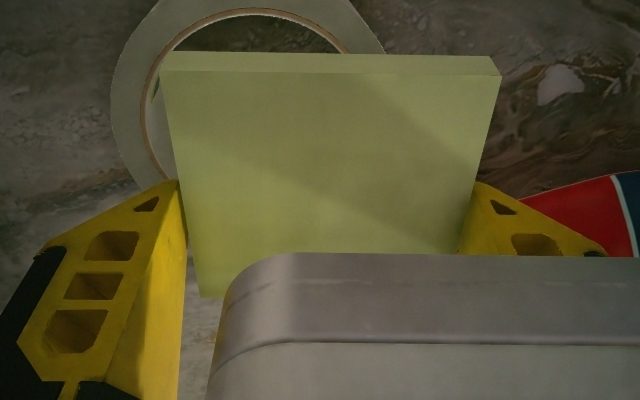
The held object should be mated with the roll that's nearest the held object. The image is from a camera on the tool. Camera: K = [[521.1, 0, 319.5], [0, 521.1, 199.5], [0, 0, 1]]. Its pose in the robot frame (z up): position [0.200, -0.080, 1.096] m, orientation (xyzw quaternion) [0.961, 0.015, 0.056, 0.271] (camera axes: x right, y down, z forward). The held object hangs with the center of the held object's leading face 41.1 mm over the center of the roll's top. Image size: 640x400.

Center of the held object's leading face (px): (325, 179)
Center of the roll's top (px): (259, 127)
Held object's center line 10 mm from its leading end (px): (326, 202)
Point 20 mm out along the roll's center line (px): (259, 153)
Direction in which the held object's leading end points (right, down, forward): [-0.01, -0.63, 0.77]
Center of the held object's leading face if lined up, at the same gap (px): (259, 186)
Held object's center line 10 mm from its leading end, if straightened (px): (329, 197)

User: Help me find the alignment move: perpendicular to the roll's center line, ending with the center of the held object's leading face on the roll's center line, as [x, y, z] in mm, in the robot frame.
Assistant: [-18.6, -2.4, 0.0]

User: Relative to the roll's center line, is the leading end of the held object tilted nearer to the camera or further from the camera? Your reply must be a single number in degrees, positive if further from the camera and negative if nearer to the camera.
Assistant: -7

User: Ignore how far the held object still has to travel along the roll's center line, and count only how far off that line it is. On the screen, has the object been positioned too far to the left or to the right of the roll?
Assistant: It has been positioned too far to the right.

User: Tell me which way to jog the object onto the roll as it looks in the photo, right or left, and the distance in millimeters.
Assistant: Left, 18.7 millimeters

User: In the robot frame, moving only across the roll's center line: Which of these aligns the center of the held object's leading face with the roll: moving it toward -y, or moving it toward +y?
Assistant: -y

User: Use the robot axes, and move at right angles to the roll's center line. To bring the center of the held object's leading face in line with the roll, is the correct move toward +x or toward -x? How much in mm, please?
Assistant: -x, 18.6 mm

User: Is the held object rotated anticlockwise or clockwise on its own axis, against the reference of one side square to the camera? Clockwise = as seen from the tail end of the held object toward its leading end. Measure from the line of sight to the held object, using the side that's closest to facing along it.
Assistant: Clockwise

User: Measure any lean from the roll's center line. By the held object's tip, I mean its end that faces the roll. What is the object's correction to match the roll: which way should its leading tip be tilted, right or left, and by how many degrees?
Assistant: Left, 6 degrees

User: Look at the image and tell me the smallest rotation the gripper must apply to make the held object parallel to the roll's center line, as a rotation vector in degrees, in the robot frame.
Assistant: [-8, 5, 0]
